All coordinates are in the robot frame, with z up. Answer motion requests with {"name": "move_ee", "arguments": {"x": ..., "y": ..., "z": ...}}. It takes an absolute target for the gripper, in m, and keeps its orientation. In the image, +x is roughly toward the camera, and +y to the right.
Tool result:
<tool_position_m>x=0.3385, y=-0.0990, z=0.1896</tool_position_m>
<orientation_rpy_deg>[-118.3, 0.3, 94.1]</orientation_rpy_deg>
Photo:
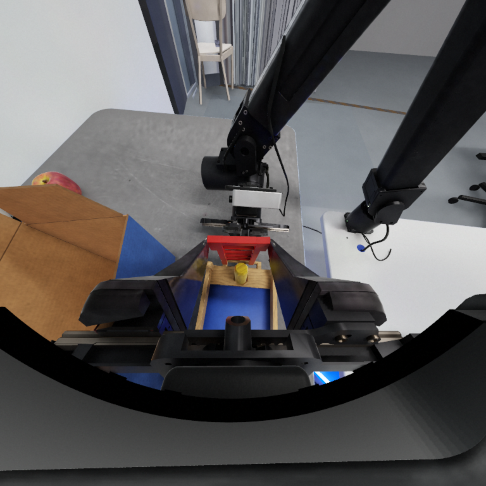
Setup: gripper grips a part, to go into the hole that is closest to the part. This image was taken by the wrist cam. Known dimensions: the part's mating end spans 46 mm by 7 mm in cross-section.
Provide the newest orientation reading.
[-118.3, 0.3, 94.1]
